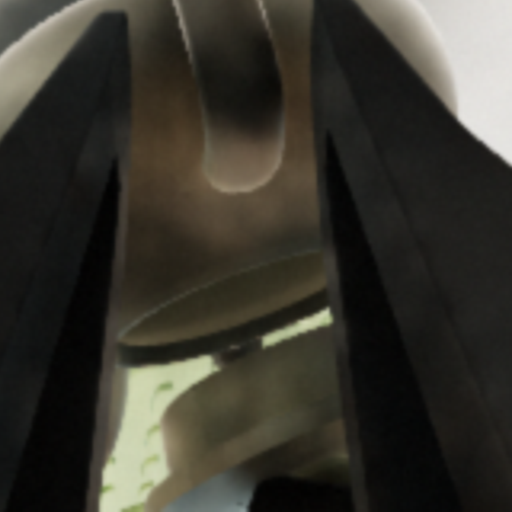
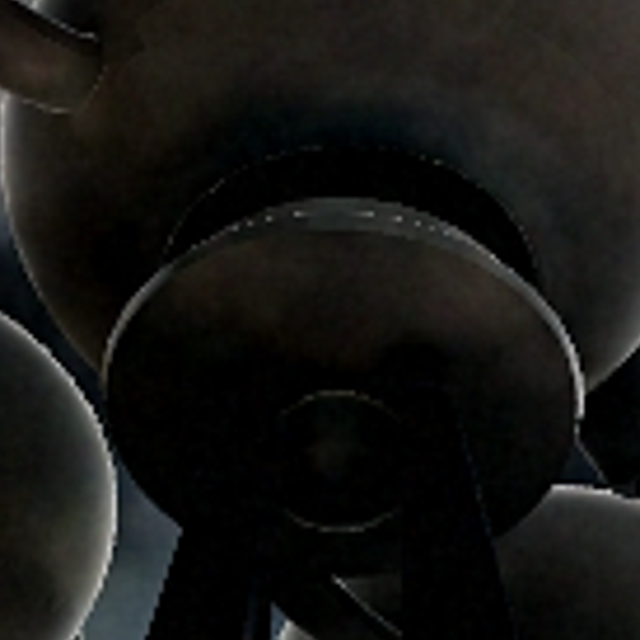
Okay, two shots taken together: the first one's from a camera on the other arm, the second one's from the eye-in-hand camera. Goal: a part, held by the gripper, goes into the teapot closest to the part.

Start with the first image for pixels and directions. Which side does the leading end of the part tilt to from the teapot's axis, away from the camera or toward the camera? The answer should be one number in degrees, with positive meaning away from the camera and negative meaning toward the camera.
1
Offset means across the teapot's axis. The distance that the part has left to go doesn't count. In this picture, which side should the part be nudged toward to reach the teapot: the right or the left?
It should be nudged toward the left.
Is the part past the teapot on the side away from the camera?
No
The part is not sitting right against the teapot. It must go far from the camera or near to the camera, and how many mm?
Far from the camera, by 1.4 mm.
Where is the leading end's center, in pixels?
(285, 370)
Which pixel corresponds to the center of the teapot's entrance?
(250, 306)
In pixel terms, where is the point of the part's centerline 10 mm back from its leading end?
(311, 455)
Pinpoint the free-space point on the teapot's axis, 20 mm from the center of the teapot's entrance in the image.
(295, 469)
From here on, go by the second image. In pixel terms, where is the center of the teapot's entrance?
(346, 304)
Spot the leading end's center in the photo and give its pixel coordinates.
(344, 346)
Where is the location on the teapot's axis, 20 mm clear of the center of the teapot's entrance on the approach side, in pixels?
(341, 444)
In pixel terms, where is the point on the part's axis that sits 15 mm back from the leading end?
(338, 455)
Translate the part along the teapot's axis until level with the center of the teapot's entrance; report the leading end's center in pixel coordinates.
(347, 284)
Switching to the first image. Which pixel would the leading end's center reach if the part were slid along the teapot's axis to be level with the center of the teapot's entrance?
(264, 298)
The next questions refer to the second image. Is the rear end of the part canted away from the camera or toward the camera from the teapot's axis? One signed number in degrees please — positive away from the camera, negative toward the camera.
-1
